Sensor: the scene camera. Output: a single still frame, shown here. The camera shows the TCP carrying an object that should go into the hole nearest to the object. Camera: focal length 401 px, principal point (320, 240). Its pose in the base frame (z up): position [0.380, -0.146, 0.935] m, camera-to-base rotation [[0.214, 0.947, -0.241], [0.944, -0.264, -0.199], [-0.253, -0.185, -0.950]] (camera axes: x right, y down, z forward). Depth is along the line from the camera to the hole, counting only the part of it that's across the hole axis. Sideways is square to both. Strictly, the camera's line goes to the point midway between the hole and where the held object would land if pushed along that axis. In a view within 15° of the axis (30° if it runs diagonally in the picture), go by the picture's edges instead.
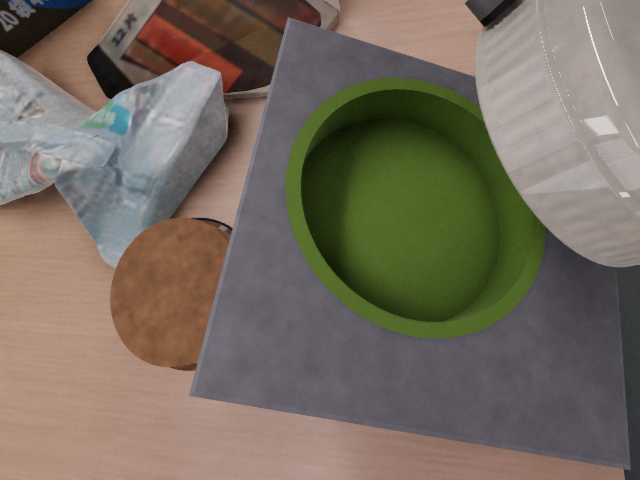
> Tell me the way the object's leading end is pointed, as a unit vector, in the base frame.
[-0.06, -0.66, -0.74]

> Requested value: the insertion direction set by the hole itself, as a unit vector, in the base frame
[0.00, -0.46, -0.89]

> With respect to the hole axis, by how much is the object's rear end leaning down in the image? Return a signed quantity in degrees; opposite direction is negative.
9

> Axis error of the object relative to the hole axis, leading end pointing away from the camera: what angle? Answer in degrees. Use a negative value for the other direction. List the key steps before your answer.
Leading end at (577, 129)
10 mm back along its center line: (621, 106)
If it were straight, that would be at (613, 104)
The difference has a component of 6.0 px away from the camera
At about 2.99 px/mm, that's 6.0 / 2.99 = 2.0 mm
Its rear end leans asin(2.0 / 10) = 12° that way, so its leading end points toward the camera
Answer: -12

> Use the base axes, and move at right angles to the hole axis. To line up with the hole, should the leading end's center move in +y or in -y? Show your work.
Move down in the image ≈ -10.4 mm, along [0.91, 0.37, -0.19]
Move away from the camera ≈ -25.8 mm, along [-0.42, 0.81, -0.42]
y: -10.4 × 0.37 + -25.8 × 0.81 = -24.7 mm
Answer: -y

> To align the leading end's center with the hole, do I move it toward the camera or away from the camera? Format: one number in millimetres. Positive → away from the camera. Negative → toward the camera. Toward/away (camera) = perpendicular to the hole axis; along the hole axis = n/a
-25.8

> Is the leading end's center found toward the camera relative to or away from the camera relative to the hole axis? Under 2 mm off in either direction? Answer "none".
away

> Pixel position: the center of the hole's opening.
(423, 195)

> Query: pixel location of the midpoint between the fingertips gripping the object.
(585, 124)

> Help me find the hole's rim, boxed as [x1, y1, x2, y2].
[301, 89, 533, 321]

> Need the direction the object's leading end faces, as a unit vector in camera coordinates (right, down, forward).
[-0.45, 0.26, 0.85]

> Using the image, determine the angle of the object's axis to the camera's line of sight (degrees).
66°

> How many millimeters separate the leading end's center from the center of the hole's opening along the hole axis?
30.5 mm

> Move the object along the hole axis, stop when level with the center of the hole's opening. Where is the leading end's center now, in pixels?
(499, 181)
